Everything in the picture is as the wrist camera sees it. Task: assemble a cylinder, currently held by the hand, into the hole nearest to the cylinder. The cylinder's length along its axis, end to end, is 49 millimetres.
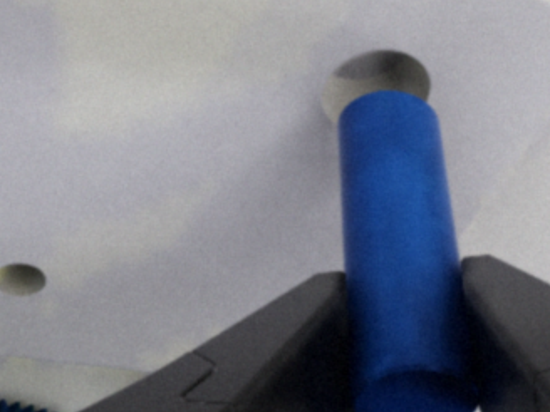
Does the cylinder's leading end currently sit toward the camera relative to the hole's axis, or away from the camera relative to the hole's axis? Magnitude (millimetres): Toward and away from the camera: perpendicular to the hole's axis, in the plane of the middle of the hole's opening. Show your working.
Leading end at (388, 125), hole at (376, 93)
Gap along the axis ≈ 9.8 mm
Pushed straight in, it lands at (377, 84)
Its miss has a component of 8.5 px toward the camera
Scale that way ≈ 4.65 px/mm
Offset = 8.5 / 4.65 = 1.8 mm
Final answer: toward, 1.8 mm
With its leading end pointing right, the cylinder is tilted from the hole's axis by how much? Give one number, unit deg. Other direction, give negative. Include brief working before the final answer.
Leading end at (388, 125)
30 mm back along its center line: (402, 280)
If it were straight, that would be at (427, 277)
The difference has a component of 24.7 px left
At about 7.54 px/mm, that's 24.7 / 7.54 = 3.3 mm
Its back end leans asin(3.3 / 30) = 6° that way, so its leading end points right
Final answer: 6
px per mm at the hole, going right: 6.2
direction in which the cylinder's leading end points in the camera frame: [-0.04, -0.70, 0.71]
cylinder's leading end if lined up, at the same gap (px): (386, 134)
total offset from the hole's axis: 1.9 mm
